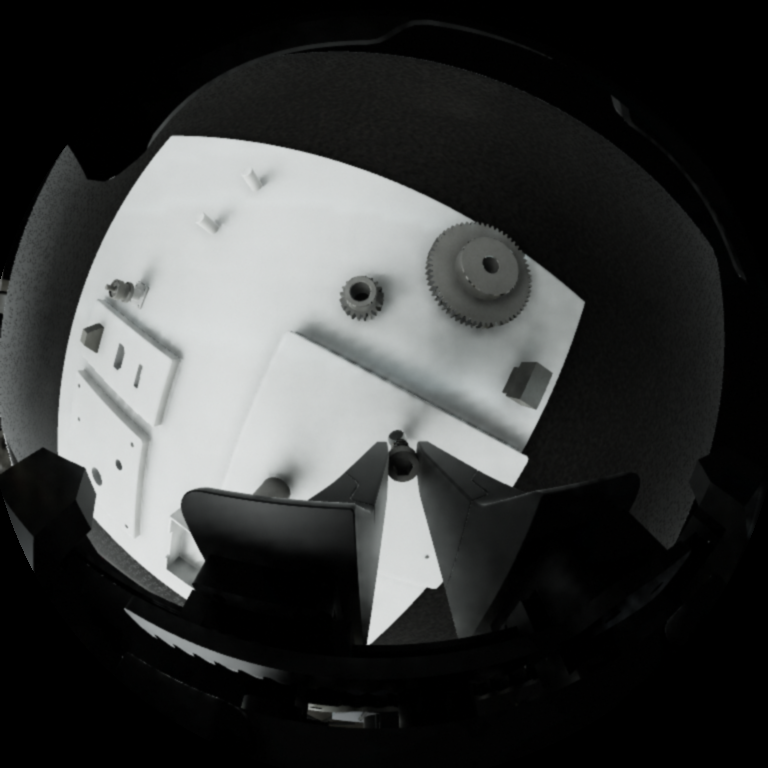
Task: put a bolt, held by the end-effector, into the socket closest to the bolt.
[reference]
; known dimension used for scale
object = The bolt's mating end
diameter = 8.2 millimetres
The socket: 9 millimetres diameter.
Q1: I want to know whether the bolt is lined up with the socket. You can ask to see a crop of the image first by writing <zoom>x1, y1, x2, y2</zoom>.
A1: <zoom>350, 400, 450, 500</zoom>
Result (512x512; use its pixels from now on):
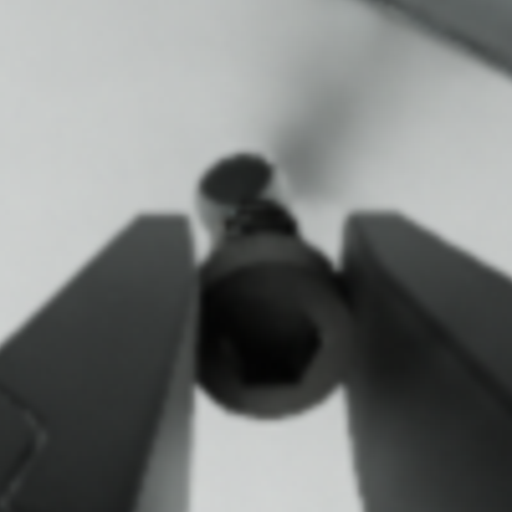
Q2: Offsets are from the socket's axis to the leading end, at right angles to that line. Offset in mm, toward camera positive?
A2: -2 mm
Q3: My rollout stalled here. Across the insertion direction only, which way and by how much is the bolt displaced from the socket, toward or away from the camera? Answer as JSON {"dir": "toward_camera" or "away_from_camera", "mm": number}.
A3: {"dir": "away_from_camera", "mm": 2}
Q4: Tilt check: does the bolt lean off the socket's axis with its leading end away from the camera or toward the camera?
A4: away
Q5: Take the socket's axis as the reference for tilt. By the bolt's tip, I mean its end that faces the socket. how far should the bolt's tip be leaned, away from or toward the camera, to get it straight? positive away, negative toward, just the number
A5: -2°
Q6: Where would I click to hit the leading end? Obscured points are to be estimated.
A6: (255,239)
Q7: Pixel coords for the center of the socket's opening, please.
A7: (243,199)
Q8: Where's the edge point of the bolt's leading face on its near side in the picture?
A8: (243,197)
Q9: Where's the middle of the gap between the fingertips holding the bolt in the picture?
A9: (248,277)
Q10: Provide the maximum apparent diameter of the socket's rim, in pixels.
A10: 93 px
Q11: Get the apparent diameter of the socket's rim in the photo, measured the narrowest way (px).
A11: 88 px
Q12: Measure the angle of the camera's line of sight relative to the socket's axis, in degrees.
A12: 16 degrees
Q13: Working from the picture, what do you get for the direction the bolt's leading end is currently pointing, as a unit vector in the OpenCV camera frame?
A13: [0.02, -0.05, 1.00]
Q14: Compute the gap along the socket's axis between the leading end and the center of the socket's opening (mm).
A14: 7 mm
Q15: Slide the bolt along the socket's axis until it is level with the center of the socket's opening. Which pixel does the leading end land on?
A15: (249,217)
